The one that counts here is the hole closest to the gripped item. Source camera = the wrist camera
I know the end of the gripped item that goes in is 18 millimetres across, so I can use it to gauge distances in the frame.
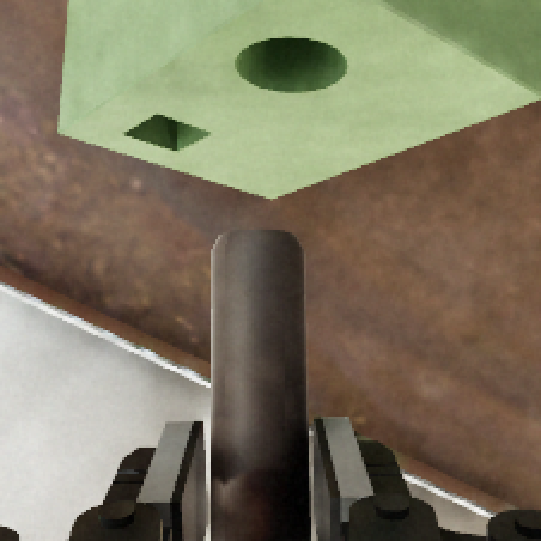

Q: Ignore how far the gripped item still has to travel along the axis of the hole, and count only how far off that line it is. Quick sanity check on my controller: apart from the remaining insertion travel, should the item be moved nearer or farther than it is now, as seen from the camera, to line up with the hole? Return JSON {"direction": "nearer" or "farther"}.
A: {"direction": "nearer"}
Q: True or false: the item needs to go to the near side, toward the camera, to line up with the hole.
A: True
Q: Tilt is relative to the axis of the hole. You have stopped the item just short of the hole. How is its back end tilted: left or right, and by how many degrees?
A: Right, 2°
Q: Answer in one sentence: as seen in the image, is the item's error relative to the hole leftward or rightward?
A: Its error is leftward.
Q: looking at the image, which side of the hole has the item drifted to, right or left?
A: left
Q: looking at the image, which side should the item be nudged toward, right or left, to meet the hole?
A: right
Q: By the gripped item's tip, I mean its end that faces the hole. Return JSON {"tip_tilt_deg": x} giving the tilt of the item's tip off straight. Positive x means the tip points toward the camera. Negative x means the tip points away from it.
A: {"tip_tilt_deg": 5}
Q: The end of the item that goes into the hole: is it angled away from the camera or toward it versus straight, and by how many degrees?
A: Toward the camera, 5°
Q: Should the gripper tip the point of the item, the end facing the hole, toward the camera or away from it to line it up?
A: Away from it
